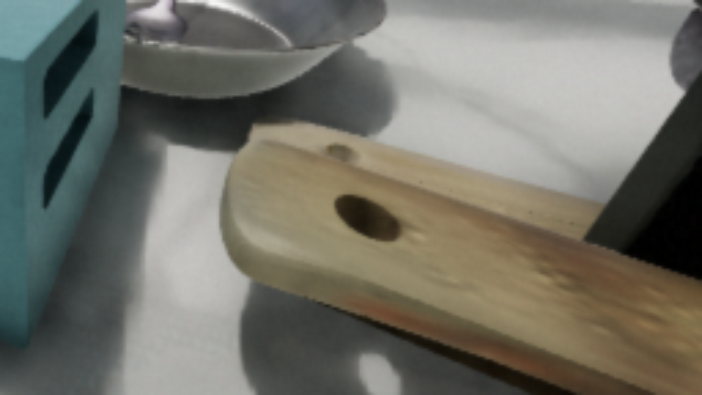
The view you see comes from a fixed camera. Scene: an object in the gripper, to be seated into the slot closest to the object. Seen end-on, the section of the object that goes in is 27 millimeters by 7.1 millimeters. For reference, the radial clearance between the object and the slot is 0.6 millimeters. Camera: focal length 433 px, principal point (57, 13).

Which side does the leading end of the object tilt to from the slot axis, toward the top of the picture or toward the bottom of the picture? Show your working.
Leading end at (223, 184)
50 mm back along its center line: (666, 354)
If it were straight, that would be at (637, 288)
The difference has a component of 58.5 px toward the bottom of the picture
At about 9.26 px/mm, that's 58.5 / 9.26 = 6.3 mm
Its rear end leans asin(6.3 / 50) = 7° that way, so its leading end points toward the top of the picture
So: Up
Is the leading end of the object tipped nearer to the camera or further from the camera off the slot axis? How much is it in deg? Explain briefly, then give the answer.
If it were straight, the object would be seen about 95° from end-on
It's seen about 91° from end-on
Its rear end leans 95 - 91 = 4° nearer to the camera, so its leading end points further from the camera
So: 4° further
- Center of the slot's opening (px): (72, 140)
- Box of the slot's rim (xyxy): [42, 87, 94, 206]
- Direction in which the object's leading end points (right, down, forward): [-0.88, -0.23, 0.41]
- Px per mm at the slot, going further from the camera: 1.3
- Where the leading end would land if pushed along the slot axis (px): (74, 147)
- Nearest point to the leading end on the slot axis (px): (225, 178)
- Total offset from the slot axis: 2.7 mm
